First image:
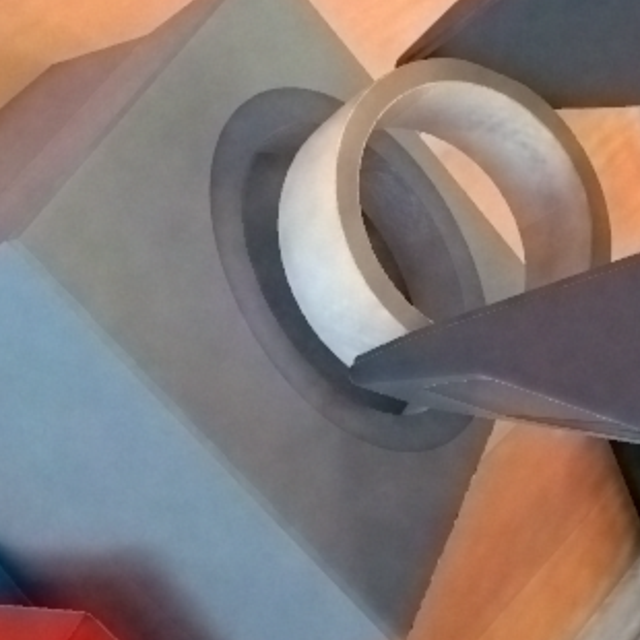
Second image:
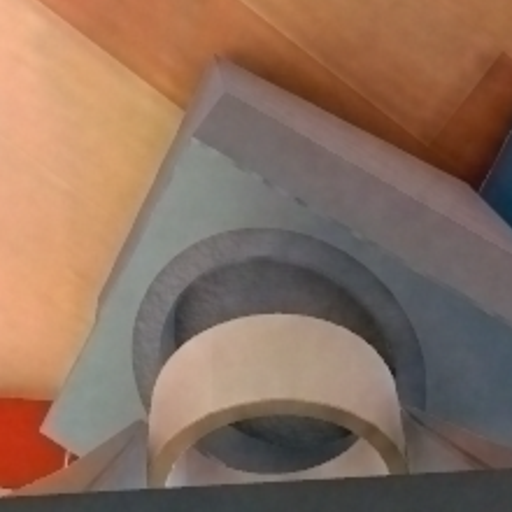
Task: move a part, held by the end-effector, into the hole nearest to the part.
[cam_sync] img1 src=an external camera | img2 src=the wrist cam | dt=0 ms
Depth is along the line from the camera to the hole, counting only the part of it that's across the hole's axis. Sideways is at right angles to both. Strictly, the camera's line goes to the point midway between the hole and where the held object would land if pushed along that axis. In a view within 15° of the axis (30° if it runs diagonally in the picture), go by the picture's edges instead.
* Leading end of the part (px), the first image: (417, 249)
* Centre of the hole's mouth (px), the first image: (361, 265)
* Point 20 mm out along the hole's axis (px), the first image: (475, 202)
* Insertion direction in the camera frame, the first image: [-0.73, 0.36, 0.59]
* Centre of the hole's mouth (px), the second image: (274, 371)
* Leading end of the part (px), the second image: (274, 404)
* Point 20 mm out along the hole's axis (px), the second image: (250, 451)
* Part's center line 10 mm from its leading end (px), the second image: (277, 462)
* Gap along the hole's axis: 10 mm
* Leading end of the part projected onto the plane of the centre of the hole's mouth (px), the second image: (283, 368)
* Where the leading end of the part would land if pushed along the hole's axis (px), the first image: (364, 278)
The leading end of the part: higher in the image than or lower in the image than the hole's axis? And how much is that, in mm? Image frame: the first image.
Lower, 2 mm
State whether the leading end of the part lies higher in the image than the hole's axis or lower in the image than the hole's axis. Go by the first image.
Lower
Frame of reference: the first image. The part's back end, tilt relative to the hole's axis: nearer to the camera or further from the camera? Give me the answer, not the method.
Nearer
